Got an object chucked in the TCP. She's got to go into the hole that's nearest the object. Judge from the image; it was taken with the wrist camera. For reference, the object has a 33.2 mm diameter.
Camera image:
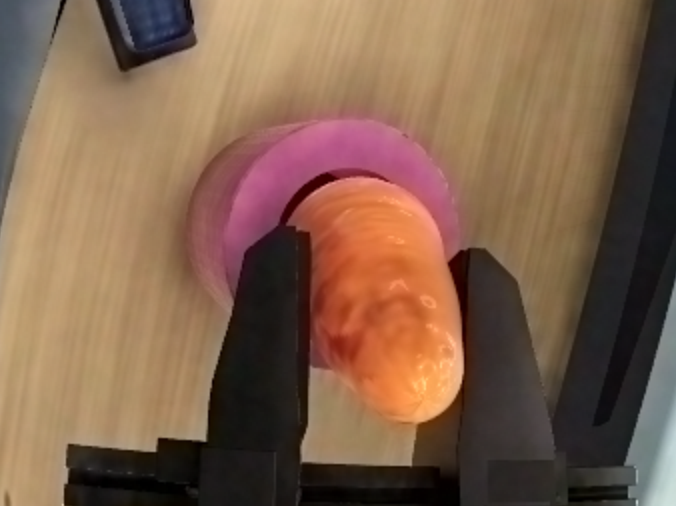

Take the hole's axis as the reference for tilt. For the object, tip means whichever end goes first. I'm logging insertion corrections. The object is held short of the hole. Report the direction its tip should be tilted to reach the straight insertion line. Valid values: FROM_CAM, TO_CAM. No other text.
TO_CAM
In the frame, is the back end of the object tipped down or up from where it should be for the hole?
down
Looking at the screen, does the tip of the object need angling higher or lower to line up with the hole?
Lower
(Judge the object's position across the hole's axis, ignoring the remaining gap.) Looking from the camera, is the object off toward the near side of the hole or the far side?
Near side
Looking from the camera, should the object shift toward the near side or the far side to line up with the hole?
Far side
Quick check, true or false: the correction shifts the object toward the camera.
False
